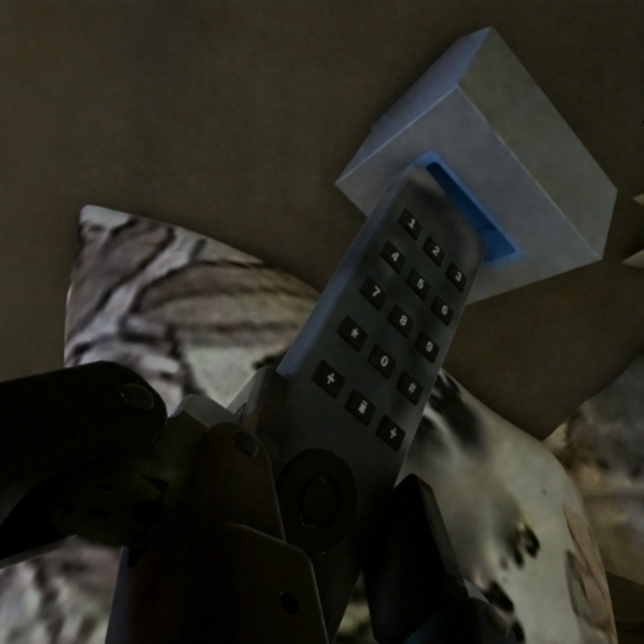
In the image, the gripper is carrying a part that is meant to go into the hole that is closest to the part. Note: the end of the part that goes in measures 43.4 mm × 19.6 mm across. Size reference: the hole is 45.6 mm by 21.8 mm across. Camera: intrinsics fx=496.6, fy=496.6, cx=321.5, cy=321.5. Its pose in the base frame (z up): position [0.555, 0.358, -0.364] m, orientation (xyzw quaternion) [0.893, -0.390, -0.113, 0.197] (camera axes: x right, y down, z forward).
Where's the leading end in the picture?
(433, 214)

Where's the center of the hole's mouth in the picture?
(454, 219)

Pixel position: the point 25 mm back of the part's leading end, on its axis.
(411, 261)

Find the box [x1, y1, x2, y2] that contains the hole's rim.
[405, 161, 514, 261]

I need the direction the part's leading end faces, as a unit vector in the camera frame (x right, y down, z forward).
[0.42, -0.75, 0.51]

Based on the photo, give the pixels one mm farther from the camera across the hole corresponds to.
2.1

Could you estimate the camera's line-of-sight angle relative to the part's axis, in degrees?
43

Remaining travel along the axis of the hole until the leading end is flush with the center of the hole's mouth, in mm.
1.5 mm

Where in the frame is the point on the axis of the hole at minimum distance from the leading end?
(453, 222)

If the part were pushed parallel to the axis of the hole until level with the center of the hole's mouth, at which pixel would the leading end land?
(435, 212)

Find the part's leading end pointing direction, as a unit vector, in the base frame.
[0.59, 0.02, -0.80]

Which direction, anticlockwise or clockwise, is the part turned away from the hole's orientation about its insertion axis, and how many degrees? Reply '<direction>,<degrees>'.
clockwise,4

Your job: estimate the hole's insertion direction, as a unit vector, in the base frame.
[0.60, 0.00, -0.80]

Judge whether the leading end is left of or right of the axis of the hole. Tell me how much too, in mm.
7.5 mm left

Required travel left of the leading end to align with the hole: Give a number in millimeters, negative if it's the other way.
-7.5

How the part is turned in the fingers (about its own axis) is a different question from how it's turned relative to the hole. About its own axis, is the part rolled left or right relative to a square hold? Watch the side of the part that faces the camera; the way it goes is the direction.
right

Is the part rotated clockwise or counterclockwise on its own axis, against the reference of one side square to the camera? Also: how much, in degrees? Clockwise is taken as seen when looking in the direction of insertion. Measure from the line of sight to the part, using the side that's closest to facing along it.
32° clockwise
